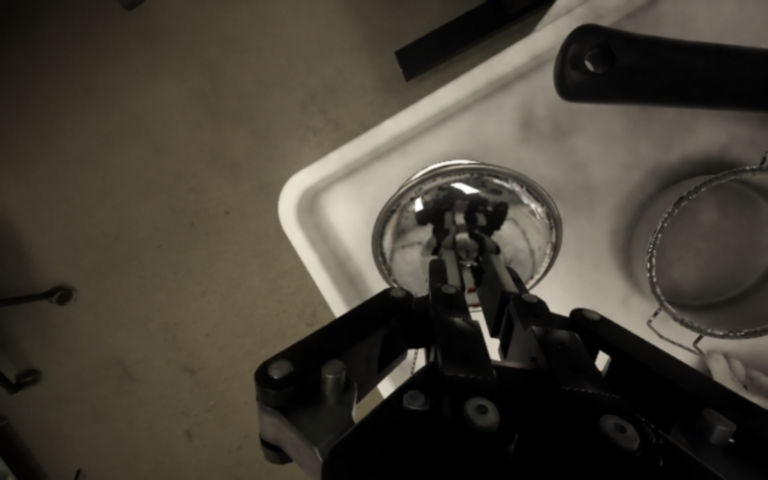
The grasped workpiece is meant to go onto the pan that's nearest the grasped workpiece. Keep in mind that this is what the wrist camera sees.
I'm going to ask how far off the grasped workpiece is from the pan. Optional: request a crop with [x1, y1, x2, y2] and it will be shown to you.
[250, 120, 590, 460]
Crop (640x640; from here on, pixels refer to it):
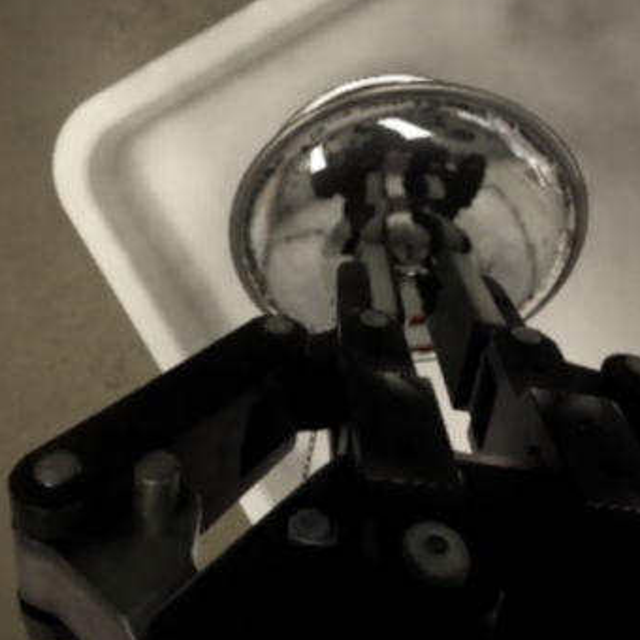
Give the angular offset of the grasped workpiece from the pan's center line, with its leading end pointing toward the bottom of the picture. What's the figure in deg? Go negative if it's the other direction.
-24
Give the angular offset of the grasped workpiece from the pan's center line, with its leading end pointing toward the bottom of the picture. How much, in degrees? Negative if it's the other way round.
-24
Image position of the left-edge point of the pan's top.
[246, 217]
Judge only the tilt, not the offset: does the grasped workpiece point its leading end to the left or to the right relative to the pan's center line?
left
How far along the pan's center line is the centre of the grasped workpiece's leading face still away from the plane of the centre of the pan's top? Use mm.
Can't tell exactly when looking along the axis: roughly 24 to 47 mm. A side view would help.
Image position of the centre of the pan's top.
[390, 221]
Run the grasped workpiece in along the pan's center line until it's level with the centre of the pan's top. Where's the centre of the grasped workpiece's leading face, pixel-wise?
[390, 212]
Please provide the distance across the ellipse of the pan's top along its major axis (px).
294 px
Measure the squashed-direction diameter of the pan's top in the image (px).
282 px
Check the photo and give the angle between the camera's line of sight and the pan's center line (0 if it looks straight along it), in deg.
12°
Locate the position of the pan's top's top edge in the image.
[396, 72]
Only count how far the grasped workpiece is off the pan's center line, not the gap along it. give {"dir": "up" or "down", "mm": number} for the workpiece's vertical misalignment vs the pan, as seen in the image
{"dir": "up", "mm": 3.3}
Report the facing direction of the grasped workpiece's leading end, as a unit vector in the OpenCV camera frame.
[0.08, -0.59, 0.80]
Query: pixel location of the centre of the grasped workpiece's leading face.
[400, 241]
